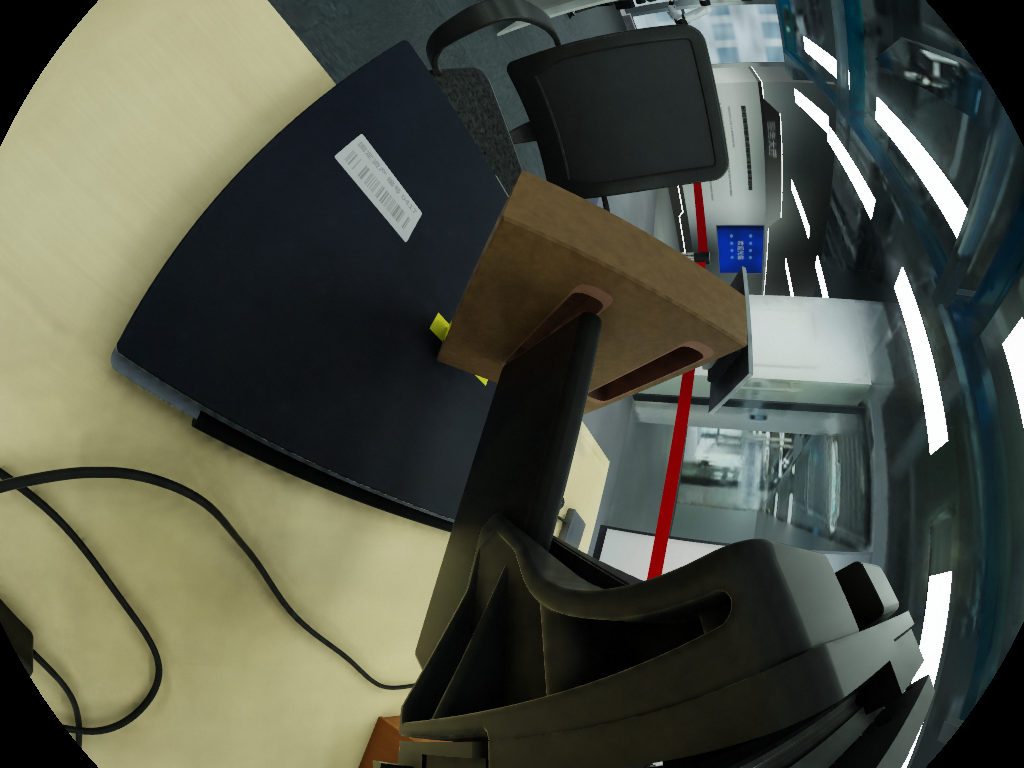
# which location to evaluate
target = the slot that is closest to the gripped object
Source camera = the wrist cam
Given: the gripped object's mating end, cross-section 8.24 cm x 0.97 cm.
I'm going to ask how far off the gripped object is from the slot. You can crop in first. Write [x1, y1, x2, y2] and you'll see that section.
[370, 180, 750, 560]
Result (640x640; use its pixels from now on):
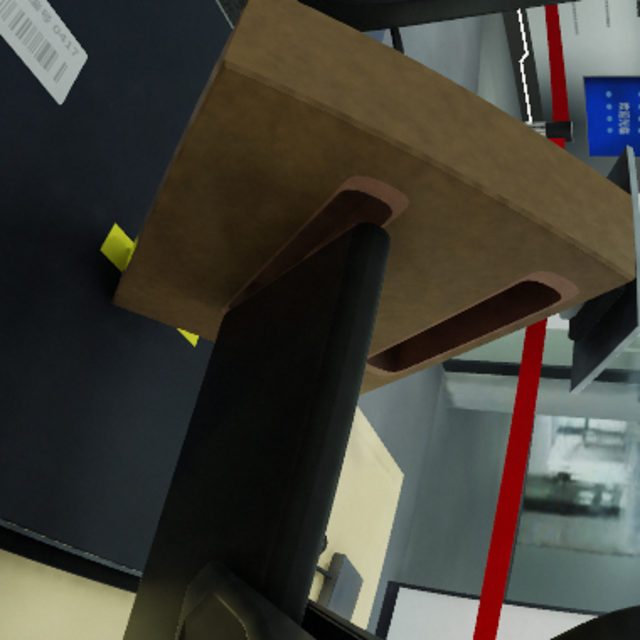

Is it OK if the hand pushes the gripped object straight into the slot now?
Not yet. Turn the gripped object 5° counterclockwise, as seen from its rear end. Move the gripped object 3 mm closer to the camera. Then guide it straight in.
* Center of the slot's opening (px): x=295, y=268
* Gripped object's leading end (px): x=295, y=275
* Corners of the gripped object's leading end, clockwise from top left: x=225, y=309, x=365, y=212, x=394, y=228, x=247, y=319
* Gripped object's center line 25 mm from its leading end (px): x=271, y=359
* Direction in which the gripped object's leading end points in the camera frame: [0.27, -0.90, 0.35]
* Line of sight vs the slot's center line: 62°
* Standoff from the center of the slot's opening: 1 mm
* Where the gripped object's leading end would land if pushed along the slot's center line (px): x=295, y=273
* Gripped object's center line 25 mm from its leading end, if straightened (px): x=273, y=359
